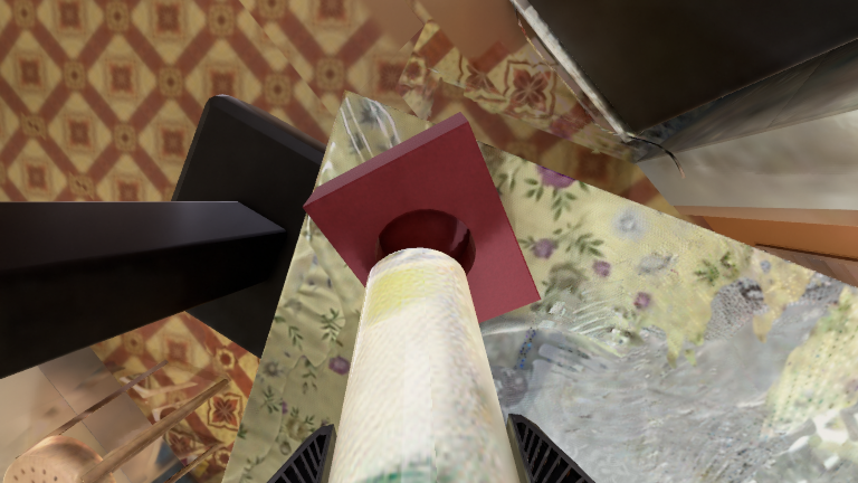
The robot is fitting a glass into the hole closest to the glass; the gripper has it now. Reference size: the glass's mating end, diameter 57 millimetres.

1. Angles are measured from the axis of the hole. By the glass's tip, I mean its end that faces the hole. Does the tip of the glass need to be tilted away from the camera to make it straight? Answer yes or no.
yes
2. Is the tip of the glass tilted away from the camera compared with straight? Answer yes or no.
no
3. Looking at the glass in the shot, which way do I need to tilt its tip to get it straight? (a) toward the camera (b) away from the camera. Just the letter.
b
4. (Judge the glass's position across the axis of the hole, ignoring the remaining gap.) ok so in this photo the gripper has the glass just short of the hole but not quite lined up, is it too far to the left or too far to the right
too far to the left
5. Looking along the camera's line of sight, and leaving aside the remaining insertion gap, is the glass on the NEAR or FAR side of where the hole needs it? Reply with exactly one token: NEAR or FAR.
FAR
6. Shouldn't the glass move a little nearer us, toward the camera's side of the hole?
Yes
